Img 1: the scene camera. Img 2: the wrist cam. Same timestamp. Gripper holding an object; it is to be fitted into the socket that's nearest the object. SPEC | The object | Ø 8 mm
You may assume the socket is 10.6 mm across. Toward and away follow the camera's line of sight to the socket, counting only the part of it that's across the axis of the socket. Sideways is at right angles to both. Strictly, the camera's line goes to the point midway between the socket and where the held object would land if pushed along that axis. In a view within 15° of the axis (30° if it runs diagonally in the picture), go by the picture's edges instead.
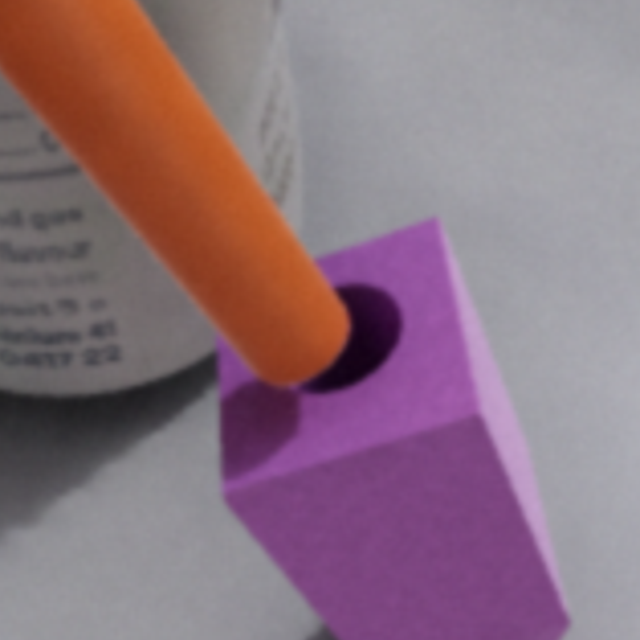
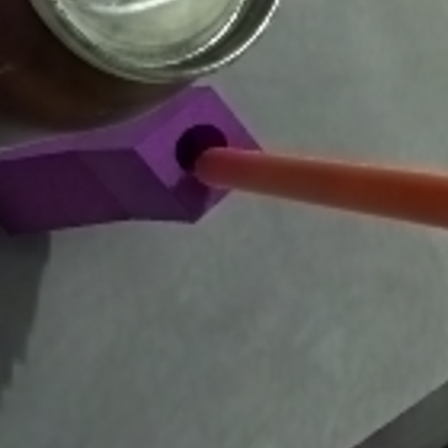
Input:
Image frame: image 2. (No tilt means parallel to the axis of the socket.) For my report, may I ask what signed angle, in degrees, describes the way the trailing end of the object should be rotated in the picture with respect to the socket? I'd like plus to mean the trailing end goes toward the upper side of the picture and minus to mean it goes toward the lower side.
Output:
+3°
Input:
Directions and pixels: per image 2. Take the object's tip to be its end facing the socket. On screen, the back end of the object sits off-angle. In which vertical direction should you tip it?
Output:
Up
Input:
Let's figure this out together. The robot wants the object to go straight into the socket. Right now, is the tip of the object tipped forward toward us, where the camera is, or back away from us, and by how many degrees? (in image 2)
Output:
Back away from us, 5 degrees.
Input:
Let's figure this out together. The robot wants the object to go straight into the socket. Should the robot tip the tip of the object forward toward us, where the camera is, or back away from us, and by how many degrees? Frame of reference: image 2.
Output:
Forward toward us, 5 degrees.
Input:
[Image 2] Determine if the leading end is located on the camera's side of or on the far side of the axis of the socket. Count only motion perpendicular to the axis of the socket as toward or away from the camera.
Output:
Far side
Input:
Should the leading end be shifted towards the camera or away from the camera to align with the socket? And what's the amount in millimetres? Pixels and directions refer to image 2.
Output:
1 mm towards
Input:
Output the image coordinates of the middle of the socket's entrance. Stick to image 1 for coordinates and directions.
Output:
(335, 337)
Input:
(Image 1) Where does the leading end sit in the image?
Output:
(300, 342)
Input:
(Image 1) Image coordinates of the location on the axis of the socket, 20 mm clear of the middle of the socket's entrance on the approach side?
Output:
(218, 125)
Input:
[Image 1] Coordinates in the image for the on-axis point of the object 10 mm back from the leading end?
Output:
(226, 244)
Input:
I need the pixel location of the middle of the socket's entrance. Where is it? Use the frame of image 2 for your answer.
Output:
(201, 149)
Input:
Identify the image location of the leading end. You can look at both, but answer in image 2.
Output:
(214, 166)
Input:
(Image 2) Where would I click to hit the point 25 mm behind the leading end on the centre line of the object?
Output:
(259, 173)
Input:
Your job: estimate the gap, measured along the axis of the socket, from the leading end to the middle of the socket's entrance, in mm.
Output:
4
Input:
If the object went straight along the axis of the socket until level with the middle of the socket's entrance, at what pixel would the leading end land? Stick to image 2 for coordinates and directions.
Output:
(206, 166)
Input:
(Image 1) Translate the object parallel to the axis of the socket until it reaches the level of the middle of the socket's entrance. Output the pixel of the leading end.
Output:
(321, 377)
